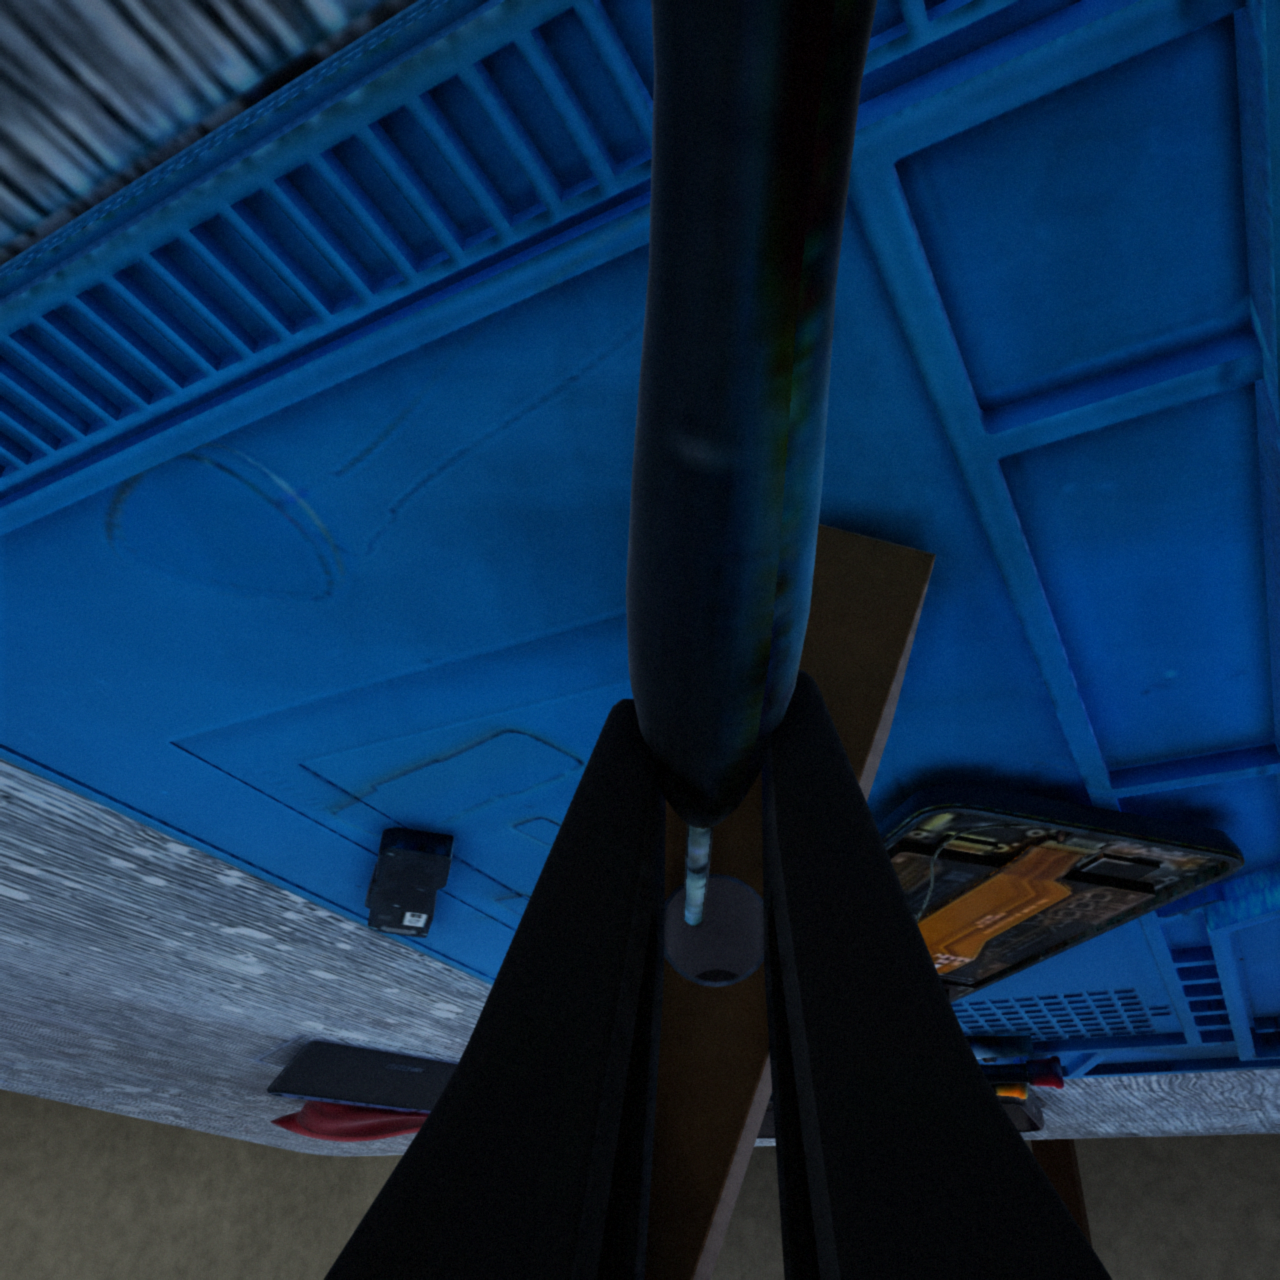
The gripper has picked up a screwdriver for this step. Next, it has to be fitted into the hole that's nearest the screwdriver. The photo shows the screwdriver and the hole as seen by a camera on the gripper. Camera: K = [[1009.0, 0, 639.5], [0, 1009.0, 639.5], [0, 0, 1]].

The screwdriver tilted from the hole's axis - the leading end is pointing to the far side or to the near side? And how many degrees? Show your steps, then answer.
Leading end at [693, 922]
50 mm back along its center line: [709, 713]
If it were straight, that would be at [671, 696]
The difference has a component of 18.0 px to the near side
At about 11.71 px/mm, that's 18.0 / 11.71 = 1.5 mm
Its tail end leans asin(1.5 / 50) = 2° that way, so its leading end points to the far side
=> Far side, 2°

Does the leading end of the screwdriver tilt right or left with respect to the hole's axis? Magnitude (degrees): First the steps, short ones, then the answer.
Leading end at [693, 922]
50 mm back along its center line: [709, 713]
If it were straight, that would be at [671, 696]
The difference has a component of 36.6 px right
At about 13.6 px/mm, that's 36.6 / 13.6 = 2.7 mm
Its tail end leans asin(2.7 / 50) = 3° that way, so its leading end points left
=> Left, 3°

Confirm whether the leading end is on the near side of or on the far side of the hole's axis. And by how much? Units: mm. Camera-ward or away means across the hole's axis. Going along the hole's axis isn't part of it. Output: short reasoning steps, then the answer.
Leading end at [693, 922], hole at [714, 928]
Gap along the axis ≈ 0.9 mm
Pushed straight in, it lands at [693, 925]
Its miss has a component of 4.6 px to the far side
Scale that way ≈ 8.55 px/mm
Offset = 4.6 / 8.55 = 0.5 mm
=> Far side, 0.5 mm

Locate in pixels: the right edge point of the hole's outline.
[767, 925]

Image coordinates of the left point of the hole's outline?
[662, 931]

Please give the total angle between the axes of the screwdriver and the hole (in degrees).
4°
